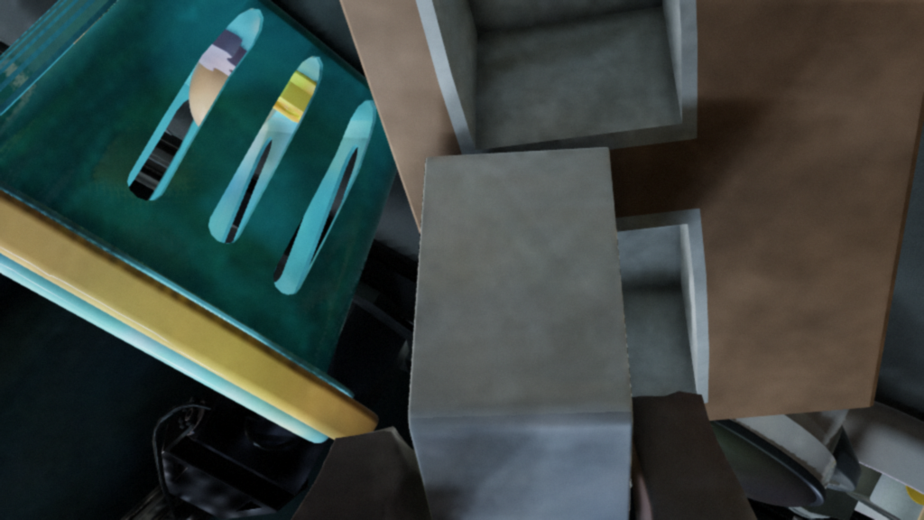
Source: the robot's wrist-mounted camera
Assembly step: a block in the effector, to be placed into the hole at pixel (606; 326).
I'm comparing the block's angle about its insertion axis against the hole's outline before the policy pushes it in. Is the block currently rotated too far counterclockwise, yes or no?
No.
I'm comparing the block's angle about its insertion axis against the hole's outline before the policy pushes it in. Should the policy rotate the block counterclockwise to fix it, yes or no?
Yes.
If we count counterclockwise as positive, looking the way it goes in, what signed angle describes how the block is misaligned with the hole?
-5.5°
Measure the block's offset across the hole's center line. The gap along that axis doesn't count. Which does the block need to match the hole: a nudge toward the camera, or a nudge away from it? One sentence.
It needs a nudge away from the camera.
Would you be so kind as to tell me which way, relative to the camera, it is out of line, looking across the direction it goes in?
Toward the camera
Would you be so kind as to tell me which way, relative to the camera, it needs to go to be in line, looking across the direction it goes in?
Away from the camera
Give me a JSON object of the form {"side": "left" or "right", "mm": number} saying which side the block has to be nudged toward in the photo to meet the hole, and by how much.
{"side": "right", "mm": 11}
